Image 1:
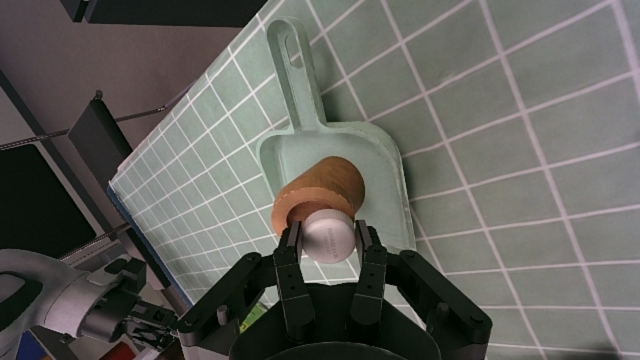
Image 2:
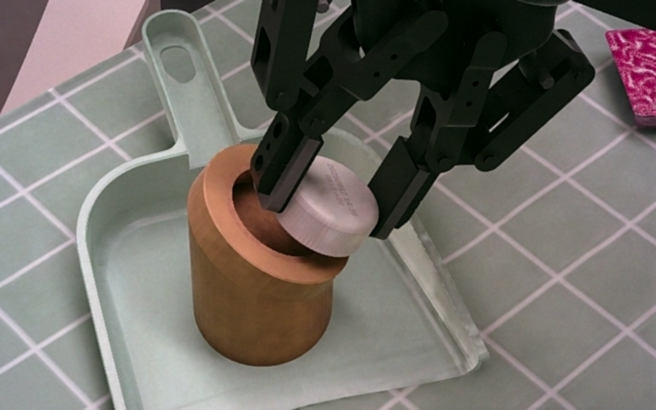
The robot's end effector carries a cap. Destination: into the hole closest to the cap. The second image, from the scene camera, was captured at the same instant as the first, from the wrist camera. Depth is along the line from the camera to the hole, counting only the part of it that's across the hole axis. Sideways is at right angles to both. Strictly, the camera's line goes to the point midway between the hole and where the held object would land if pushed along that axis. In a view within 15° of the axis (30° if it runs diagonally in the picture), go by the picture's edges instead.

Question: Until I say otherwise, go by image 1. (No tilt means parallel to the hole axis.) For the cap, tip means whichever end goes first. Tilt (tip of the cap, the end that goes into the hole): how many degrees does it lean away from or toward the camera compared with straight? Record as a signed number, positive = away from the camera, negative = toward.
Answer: 8°
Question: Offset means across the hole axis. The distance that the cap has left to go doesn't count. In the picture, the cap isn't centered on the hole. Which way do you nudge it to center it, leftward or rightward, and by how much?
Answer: Leftward, 12.3 mm
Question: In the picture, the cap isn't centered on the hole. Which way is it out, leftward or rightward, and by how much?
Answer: Rightward, 12.3 mm
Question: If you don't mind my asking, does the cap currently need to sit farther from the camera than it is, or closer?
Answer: closer
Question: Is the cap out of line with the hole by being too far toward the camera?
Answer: No
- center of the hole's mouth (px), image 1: (312, 221)
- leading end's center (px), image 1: (328, 231)
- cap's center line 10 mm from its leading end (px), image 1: (328, 238)
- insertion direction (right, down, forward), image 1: [0.00, -0.55, 0.84]
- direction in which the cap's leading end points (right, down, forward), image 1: [0.00, -0.42, 0.91]
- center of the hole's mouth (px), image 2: (279, 211)
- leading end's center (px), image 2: (315, 218)
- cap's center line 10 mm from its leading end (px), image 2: (328, 200)
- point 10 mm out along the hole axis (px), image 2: (292, 196)
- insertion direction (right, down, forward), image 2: [-0.52, 0.58, 0.62]
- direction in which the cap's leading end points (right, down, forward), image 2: [-0.49, 0.69, 0.53]
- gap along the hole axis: 6.2 mm
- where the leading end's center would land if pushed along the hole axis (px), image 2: (307, 227)
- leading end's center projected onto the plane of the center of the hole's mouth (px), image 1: (328, 225)
